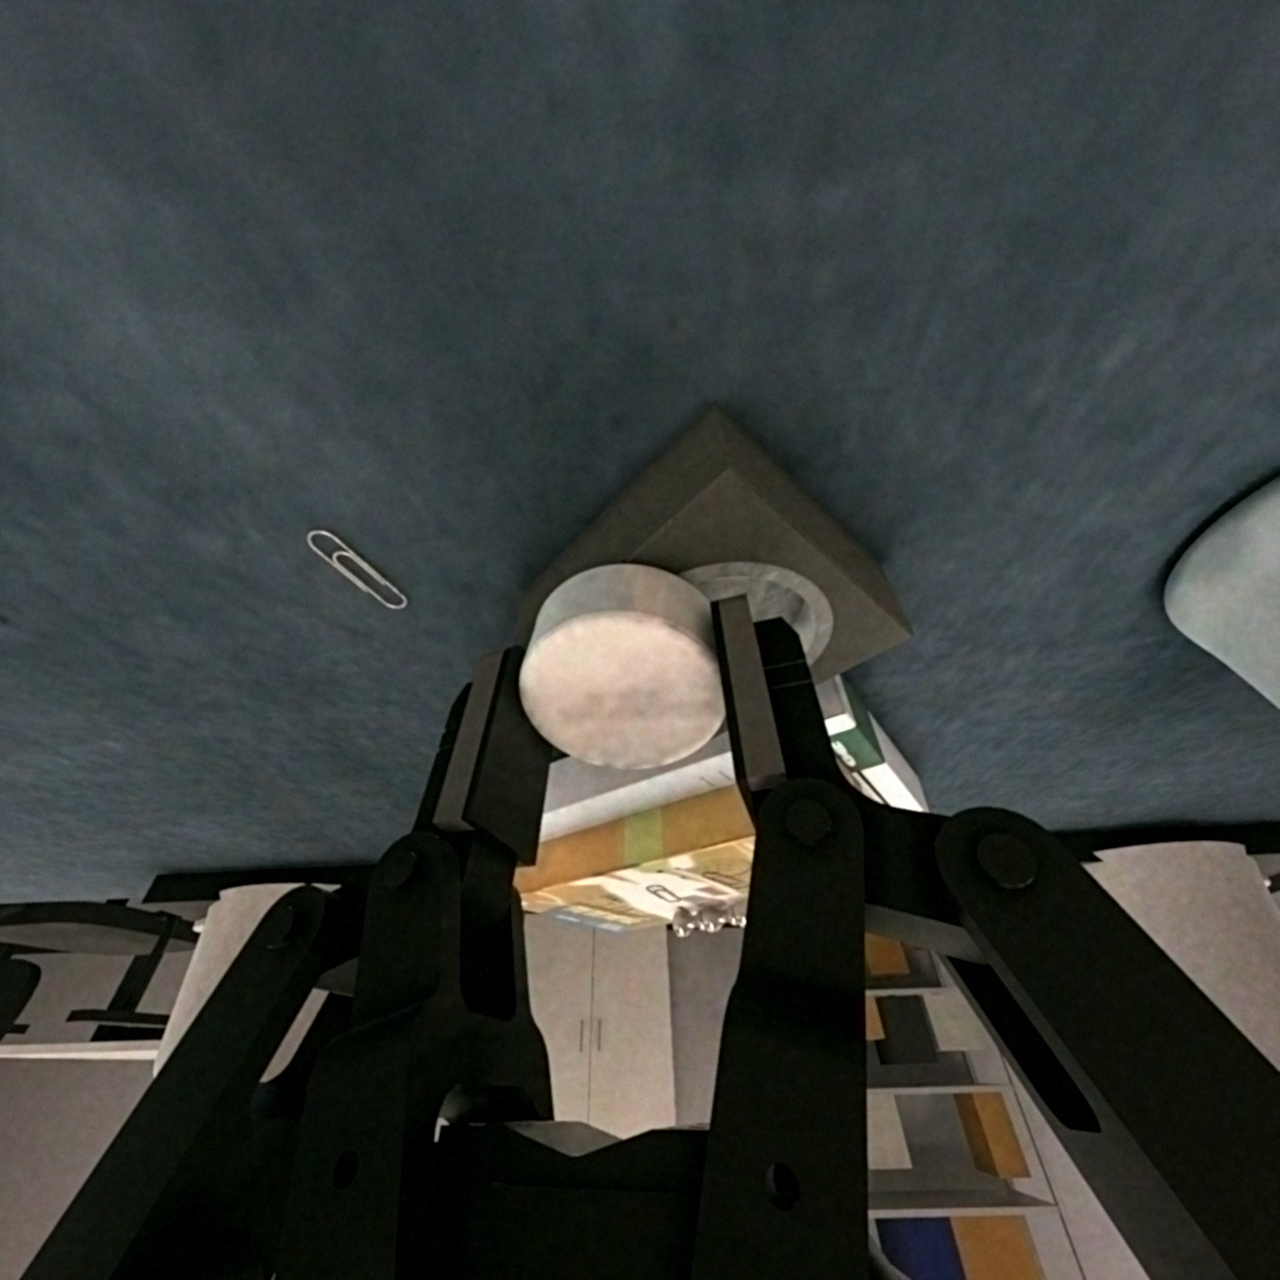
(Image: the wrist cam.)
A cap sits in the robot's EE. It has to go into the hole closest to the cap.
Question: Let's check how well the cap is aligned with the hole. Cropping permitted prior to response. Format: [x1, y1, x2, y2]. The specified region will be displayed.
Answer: [270, 260, 900, 890]
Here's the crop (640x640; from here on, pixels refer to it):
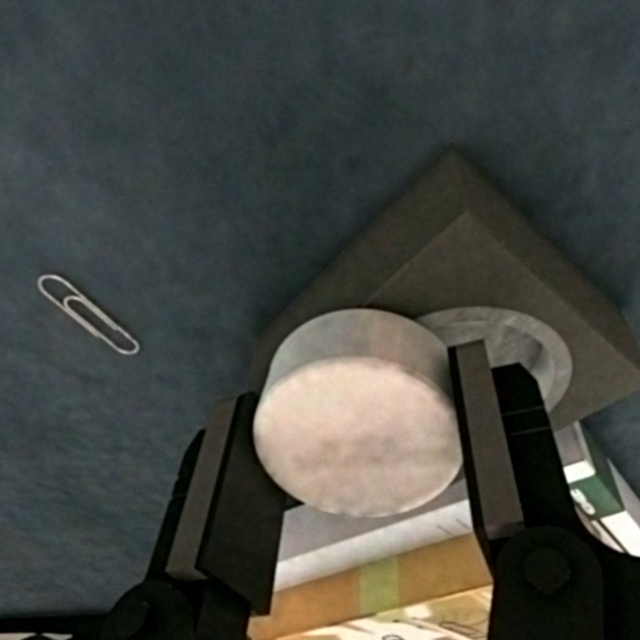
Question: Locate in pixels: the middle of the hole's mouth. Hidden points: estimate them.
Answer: [460, 388]
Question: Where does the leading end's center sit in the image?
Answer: [365, 393]
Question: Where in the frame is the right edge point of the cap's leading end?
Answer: [462, 387]
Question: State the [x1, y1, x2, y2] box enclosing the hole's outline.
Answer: [369, 321, 554, 440]
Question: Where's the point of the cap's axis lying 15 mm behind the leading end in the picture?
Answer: [359, 442]
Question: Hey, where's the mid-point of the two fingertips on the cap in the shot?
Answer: [360, 418]
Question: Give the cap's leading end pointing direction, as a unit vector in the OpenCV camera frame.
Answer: [0.05, -0.60, 0.80]
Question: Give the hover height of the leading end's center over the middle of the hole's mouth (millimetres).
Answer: 6 mm
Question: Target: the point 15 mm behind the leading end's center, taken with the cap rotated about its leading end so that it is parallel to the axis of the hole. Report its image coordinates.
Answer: [365, 454]
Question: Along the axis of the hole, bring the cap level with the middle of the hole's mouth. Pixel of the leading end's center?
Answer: [364, 373]
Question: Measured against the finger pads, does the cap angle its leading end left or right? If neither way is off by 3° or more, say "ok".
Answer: ok
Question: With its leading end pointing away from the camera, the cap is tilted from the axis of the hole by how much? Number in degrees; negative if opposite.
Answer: 14
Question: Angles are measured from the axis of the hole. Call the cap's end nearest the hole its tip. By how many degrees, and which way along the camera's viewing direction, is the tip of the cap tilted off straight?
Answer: 14° away from the camera
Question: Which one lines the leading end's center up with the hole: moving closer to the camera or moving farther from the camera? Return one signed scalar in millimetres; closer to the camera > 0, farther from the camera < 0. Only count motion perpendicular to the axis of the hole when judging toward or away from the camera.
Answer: -8
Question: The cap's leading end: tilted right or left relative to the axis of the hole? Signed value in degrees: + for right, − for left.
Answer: 3
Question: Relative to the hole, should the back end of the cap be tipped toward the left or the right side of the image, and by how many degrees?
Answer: Toward the right side, 3 degrees
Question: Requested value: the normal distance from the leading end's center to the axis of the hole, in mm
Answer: 22 mm
